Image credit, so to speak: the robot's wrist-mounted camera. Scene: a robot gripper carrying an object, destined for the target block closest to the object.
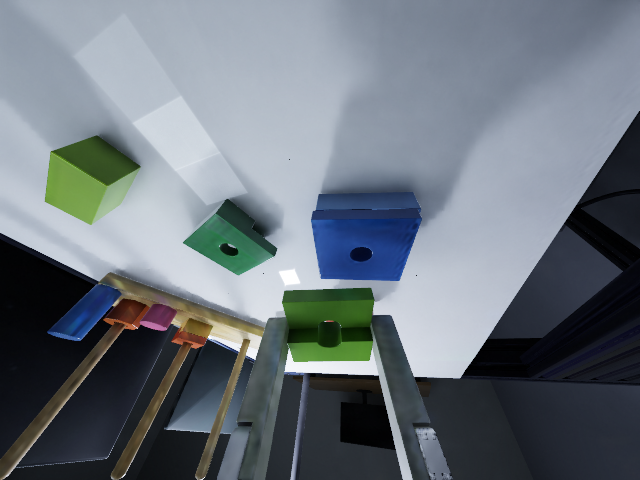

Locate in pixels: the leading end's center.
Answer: (328, 315)

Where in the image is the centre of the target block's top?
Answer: (361, 254)

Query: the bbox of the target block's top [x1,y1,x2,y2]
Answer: [309, 217, 423, 281]

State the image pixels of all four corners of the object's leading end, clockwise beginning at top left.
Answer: (283, 290), (371, 287), (365, 335), (295, 337)

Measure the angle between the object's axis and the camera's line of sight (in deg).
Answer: 56

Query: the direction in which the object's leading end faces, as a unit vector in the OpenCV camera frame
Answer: [0.01, -0.57, 0.82]

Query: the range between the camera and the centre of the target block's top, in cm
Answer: 14.8 cm

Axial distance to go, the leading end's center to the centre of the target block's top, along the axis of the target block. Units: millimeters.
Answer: 33.9 mm

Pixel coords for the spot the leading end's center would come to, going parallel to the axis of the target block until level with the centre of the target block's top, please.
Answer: (331, 277)

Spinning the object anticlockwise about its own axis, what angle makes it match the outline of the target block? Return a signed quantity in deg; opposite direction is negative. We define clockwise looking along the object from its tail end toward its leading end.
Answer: 1

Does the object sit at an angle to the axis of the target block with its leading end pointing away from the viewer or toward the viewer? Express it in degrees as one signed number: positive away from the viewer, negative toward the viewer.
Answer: 10

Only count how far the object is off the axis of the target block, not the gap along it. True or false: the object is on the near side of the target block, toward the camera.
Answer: False

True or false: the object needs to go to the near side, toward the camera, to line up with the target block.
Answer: True

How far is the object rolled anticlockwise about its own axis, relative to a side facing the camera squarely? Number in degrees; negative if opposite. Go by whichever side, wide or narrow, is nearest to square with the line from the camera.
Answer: 1

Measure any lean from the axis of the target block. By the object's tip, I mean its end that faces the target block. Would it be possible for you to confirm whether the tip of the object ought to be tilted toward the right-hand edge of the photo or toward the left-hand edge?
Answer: It ought to be tilted toward the right-hand edge.

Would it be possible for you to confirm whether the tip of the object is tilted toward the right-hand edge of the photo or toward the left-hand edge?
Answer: It is tilted toward the left-hand edge.

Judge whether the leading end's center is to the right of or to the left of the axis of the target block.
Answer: left
